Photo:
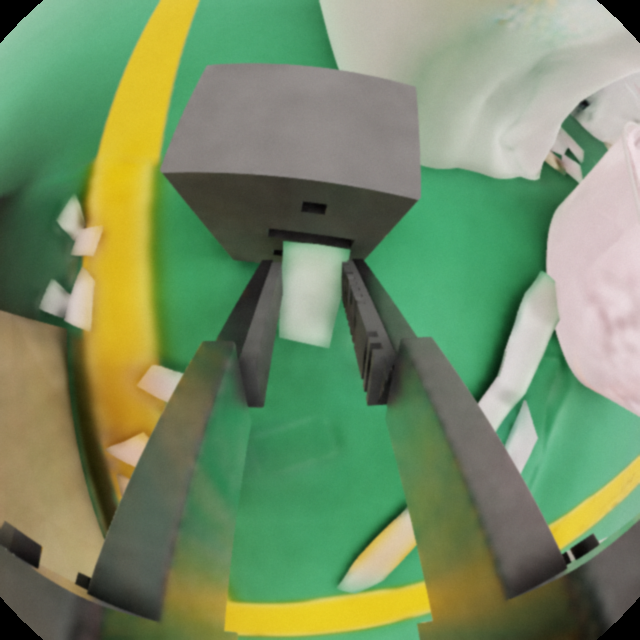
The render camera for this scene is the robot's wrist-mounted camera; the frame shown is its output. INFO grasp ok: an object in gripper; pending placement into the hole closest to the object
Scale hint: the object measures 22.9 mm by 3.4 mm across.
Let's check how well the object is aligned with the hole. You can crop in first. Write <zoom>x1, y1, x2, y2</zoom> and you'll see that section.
<zoom>240, 180, 420, 360</zoom>
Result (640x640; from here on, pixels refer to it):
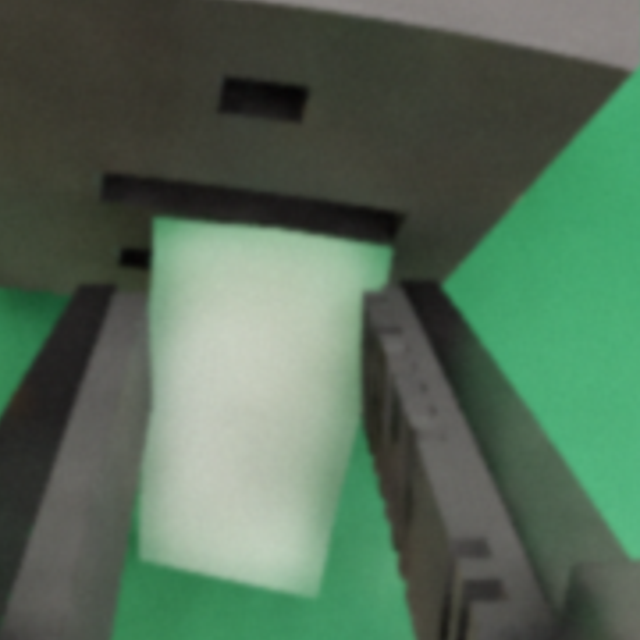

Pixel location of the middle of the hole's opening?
(248, 205)

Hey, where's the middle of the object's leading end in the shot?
(274, 229)

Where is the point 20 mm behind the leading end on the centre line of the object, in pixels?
(244, 435)

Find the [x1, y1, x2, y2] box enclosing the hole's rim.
[90, 172, 405, 238]

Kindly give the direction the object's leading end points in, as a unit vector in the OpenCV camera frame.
[0.14, -0.98, -0.15]

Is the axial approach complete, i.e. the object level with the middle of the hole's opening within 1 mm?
yes

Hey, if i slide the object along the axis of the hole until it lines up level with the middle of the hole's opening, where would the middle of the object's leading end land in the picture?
(274, 225)

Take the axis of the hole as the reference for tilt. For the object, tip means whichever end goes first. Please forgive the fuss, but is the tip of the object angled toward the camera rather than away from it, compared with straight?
Yes

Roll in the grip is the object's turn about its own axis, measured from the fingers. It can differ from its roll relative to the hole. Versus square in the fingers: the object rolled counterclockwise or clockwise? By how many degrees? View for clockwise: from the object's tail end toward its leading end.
counterclockwise, 7°

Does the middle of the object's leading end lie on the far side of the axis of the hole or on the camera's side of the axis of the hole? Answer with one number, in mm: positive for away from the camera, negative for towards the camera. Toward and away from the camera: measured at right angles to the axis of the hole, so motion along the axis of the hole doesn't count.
4.8

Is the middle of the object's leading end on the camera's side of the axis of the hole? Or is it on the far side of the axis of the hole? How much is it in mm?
far side, 4.8 mm

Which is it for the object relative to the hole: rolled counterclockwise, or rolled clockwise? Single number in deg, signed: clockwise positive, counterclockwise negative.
-7

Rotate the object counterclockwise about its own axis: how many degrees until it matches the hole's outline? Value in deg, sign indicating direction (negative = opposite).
-7
